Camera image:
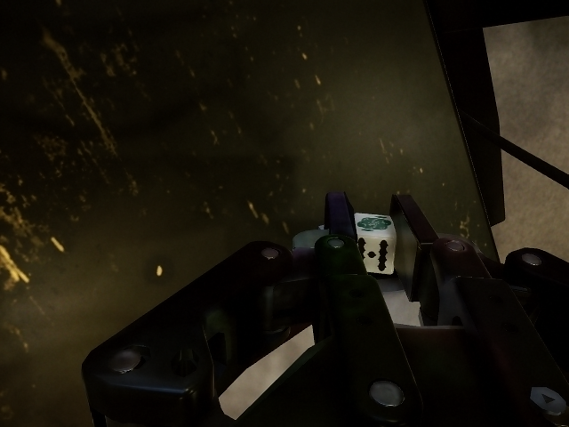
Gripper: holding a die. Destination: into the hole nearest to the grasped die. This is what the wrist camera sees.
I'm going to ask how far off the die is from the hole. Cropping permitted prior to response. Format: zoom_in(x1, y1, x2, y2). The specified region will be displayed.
zoom_in(300, 210, 430, 340)
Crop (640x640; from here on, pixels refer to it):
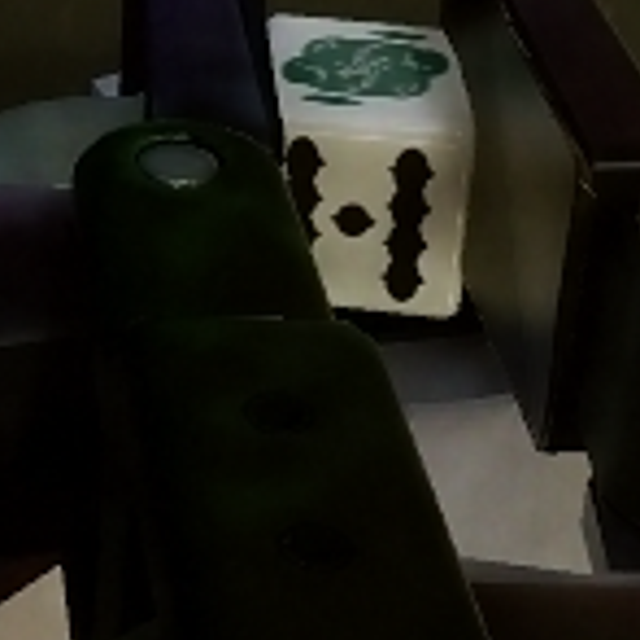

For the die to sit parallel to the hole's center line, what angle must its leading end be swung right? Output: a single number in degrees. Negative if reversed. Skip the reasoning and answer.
1

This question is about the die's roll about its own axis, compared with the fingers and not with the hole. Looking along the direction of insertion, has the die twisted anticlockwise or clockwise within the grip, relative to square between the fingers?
clockwise

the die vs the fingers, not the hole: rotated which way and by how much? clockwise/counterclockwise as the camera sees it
clockwise, 11°

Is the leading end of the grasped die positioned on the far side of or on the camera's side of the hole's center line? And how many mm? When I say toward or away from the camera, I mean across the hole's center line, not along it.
camera's side, 4.6 mm

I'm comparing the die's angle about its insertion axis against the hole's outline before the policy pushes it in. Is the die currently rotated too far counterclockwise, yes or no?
No.

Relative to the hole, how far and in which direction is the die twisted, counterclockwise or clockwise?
It's twisted 26° clockwise.

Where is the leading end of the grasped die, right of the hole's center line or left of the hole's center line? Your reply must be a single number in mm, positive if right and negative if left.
0.2

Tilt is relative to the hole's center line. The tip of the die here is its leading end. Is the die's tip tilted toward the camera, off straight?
No.

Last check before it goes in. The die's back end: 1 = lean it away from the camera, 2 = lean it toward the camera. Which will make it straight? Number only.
1
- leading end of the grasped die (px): (351, 254)
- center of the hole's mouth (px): (347, 286)
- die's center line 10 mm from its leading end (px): (362, 139)
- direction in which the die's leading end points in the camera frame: [0.01, 0.89, 0.46]
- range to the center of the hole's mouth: 18.3 cm

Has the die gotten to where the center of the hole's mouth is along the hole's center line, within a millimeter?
no
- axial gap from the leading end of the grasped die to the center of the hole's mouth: 4.6 mm
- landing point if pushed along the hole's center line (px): (348, 310)
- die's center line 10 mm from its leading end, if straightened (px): (360, 128)
